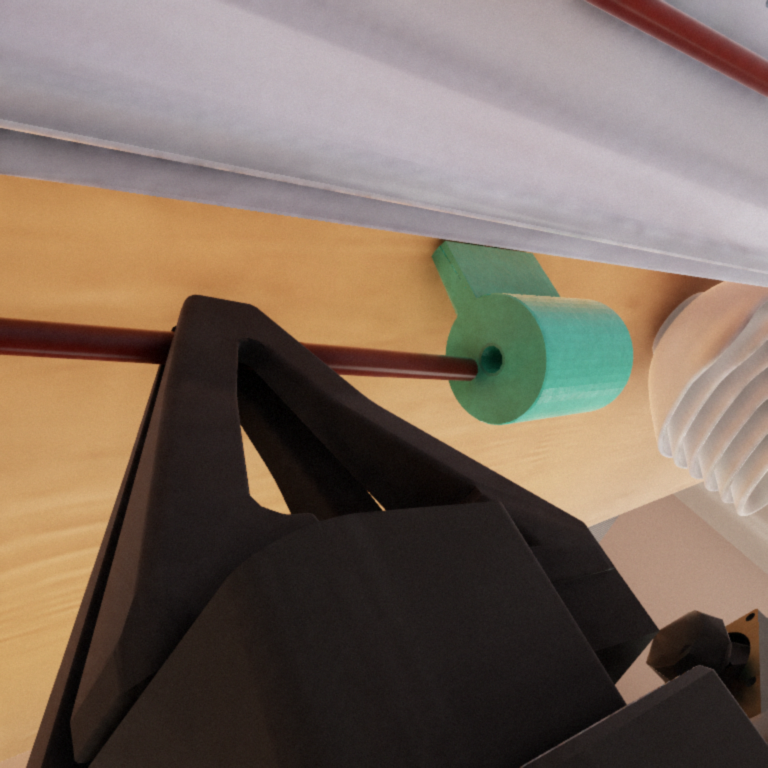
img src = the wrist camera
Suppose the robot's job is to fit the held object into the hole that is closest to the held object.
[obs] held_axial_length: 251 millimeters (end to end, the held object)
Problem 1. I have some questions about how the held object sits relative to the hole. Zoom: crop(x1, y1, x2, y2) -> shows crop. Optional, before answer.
crop(370, 300, 500, 430)
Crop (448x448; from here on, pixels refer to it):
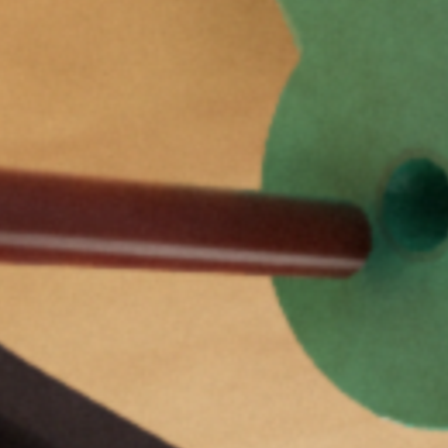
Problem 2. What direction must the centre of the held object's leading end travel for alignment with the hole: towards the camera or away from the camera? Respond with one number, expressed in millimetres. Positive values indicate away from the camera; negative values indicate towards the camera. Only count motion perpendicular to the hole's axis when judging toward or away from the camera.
-6.8
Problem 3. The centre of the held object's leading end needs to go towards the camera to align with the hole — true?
yes
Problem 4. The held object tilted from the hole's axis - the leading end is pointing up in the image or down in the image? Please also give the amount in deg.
down, 5°
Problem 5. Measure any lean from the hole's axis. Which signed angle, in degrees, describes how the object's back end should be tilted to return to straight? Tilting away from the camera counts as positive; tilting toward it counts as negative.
+4°
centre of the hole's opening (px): (419, 205)
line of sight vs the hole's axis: 40°
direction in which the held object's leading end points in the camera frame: [0.73, 0.03, 0.69]
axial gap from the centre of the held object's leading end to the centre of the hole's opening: 1.8 mm
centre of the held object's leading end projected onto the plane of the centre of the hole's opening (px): (355, 238)
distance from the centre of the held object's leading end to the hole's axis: 7.2 mm
